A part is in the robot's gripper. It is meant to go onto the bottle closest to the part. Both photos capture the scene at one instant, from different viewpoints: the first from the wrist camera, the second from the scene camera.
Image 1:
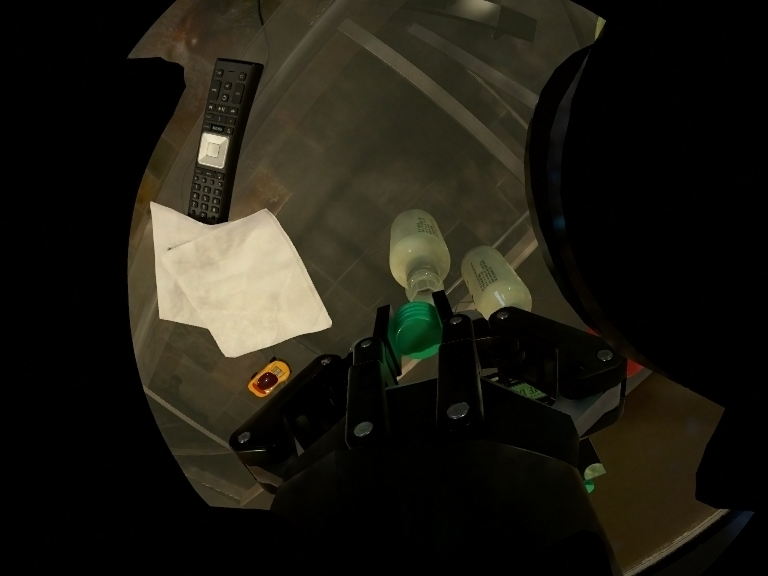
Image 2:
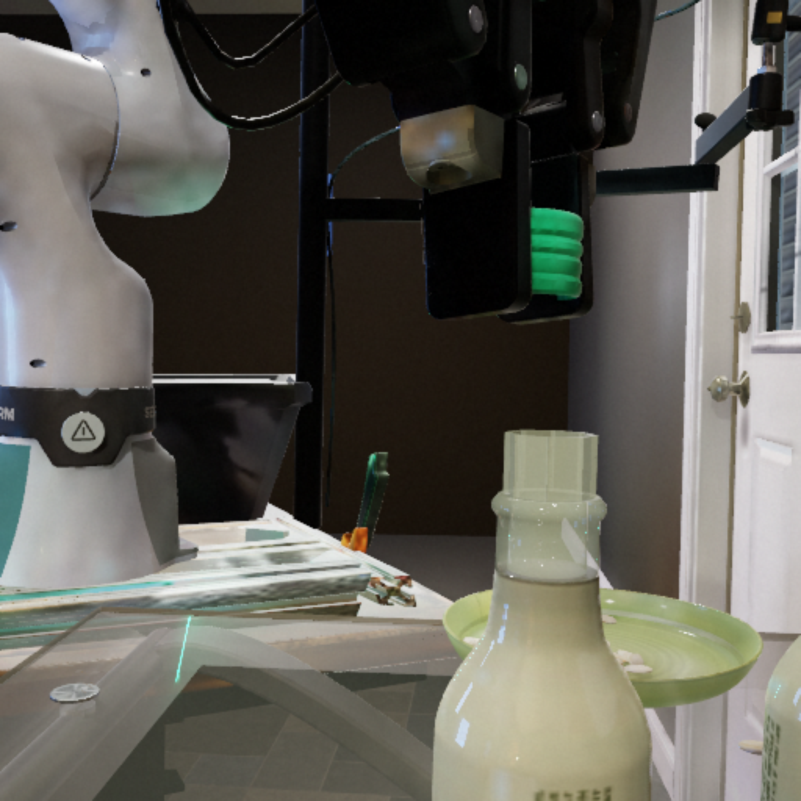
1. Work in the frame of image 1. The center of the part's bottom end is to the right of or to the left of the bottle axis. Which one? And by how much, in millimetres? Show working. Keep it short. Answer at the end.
Leading end at (417, 321), bottle at (426, 301)
Gap along the axis ≈ 29.9 mm
Pushed straight on, it lands at (415, 296)
Its miss has a component of 11.1 px left
Scale that way ≈ 1.64 px/mm
Offset = 11.1 / 1.64 = 6.8 mm
Answer: 6.8 mm left
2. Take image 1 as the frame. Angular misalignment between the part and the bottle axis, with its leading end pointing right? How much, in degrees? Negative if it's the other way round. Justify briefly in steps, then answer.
Leading end at (417, 321)
10 mm back along its center line: (418, 331)
If it were straight, that would be at (418, 331)
The difference has a component of 0.1 px right
At about 1.98 px/mm, that's 0.1 / 1.98 = 0.1 mm
Its back end leans asin(0.1 / 10) = 1° that way, so its leading end points left
Answer: -1
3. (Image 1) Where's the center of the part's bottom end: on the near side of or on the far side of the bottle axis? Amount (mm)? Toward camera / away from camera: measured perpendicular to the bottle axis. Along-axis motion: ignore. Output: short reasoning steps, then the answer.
Image 1: leading end at (417, 321), bottle at (426, 301)
Image 2: leading end at (521, 296), bottle at (550, 433)
Let g be the gap along the axis, d the offset away from image 1's camera, and s the offset to the right in image 1
s ≈ -6.7 mm
In image 1 it looks 9.8 mm out along the axis: 0.46 g + 0.89 d + 0.03 s = 9.8
In image 2 it looks 29.6 mm out along the axis: 1.0 g - 0.04 d + 0.07 s = 29.6
Solving: g = 29.9 mm, d = -4.2 mm
Answer: 4.2 mm to the near side
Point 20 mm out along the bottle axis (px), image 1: (429, 317)
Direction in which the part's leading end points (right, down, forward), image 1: [0.03, -0.43, 0.90]
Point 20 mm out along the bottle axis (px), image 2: (553, 343)
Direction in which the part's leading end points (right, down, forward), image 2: [-0.03, 1.00, 0.05]
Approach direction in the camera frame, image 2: [-0.02, 1.00, 0.05]
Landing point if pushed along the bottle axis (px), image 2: (517, 433)
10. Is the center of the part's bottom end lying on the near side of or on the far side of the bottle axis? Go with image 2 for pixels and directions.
Near side
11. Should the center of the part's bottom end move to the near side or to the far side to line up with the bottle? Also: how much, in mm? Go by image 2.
3.1 mm to the far side
